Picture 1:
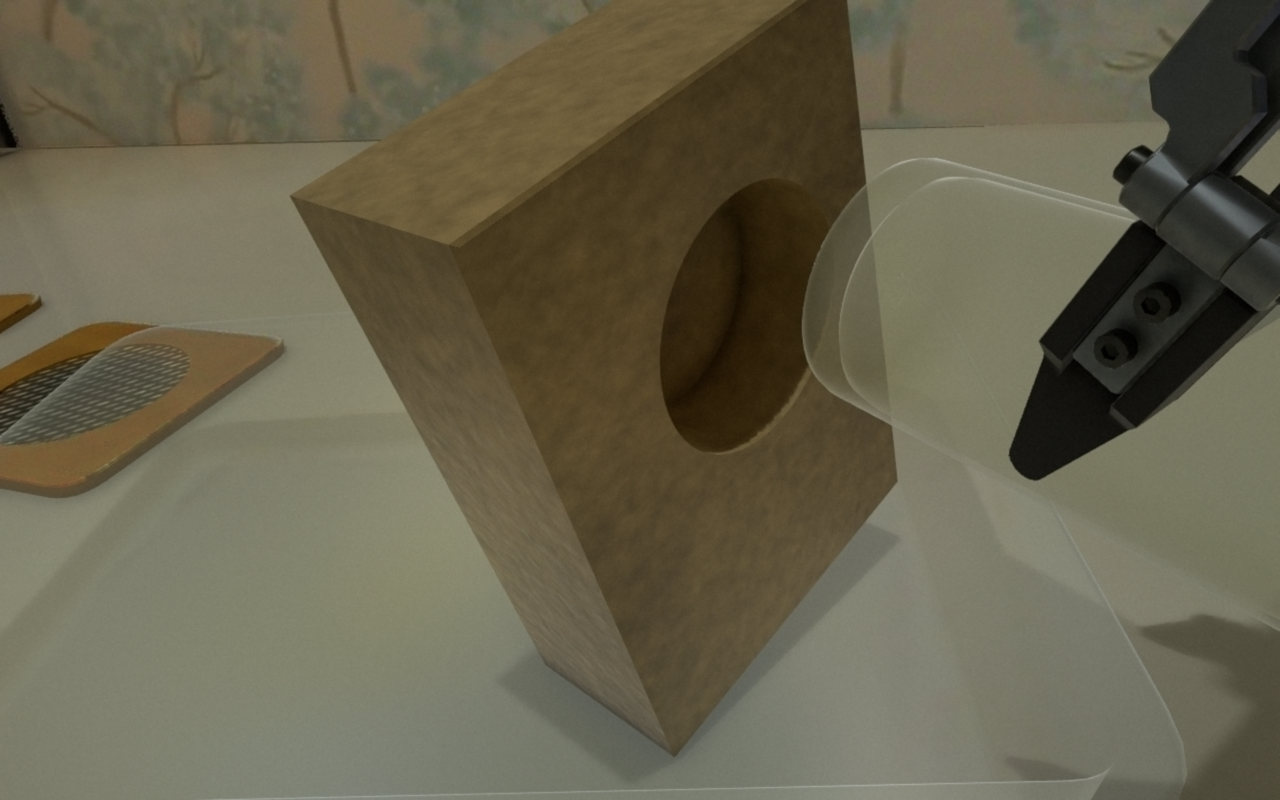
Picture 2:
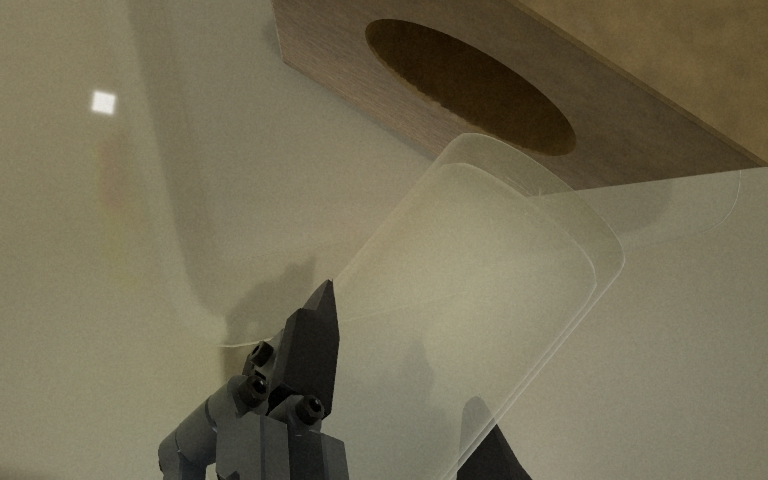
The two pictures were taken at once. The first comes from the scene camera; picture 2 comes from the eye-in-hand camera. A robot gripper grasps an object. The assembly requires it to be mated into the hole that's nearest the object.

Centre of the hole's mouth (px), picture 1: (755, 321)
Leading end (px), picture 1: (882, 278)
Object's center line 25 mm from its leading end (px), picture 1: (966, 312)
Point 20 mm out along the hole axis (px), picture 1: (827, 342)
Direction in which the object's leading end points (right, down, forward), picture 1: [-0.61, -0.40, 0.69]
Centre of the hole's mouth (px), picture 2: (467, 93)
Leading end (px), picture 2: (541, 195)
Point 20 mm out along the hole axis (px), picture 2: (431, 154)
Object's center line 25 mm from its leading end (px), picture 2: (488, 260)
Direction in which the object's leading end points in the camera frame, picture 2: [0.64, -0.77, 0.03]
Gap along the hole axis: 11.8 mm
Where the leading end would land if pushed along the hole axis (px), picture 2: (561, 161)
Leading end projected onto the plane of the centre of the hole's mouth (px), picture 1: (841, 269)
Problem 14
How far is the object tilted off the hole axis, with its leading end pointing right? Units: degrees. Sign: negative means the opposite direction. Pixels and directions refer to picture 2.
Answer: 10
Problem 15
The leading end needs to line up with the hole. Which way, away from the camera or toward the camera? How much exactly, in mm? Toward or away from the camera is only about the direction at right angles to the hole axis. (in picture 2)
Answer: 15.1 mm toward
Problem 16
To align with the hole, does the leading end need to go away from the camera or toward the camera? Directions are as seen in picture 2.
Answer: Toward
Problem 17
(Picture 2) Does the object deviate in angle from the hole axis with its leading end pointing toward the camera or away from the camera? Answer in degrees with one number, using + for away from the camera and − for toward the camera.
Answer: 1
